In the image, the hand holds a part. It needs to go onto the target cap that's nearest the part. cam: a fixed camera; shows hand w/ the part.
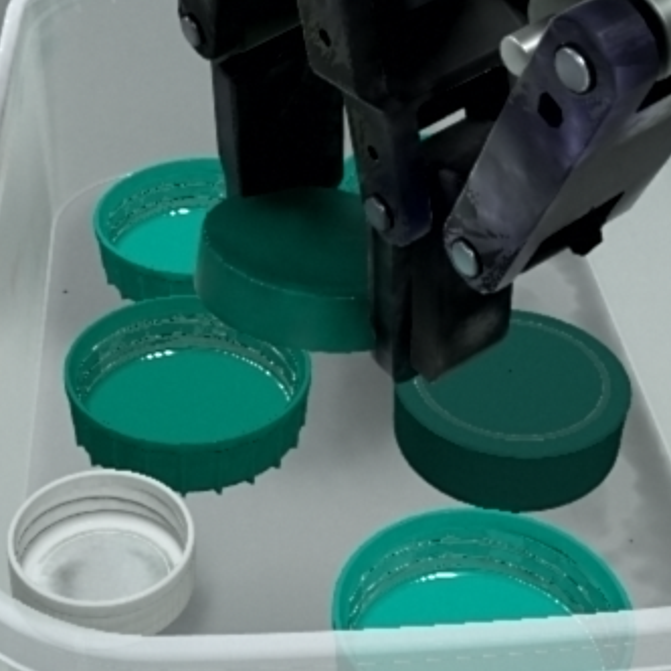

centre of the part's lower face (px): (313, 289)
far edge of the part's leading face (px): (308, 233)
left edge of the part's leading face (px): (192, 278)
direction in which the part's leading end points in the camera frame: [-0.11, 0.90, 0.43]
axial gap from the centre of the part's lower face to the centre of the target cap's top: 4.4 mm
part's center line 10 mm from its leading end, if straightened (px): (314, 241)
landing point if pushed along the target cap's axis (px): (312, 310)
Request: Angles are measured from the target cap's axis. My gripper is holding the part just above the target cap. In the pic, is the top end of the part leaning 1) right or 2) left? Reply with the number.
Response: 1
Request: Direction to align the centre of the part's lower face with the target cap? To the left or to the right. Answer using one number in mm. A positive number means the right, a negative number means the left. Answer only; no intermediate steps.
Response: -21.2
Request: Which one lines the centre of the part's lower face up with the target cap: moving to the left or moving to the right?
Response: left
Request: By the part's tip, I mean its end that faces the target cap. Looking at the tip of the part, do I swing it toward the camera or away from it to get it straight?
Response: Away
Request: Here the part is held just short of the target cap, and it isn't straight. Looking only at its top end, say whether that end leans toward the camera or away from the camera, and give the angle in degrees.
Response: Away from the camera, 6°
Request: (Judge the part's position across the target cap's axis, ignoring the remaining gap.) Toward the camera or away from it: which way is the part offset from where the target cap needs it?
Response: Away
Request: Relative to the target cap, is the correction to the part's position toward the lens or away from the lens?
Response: Toward the lens
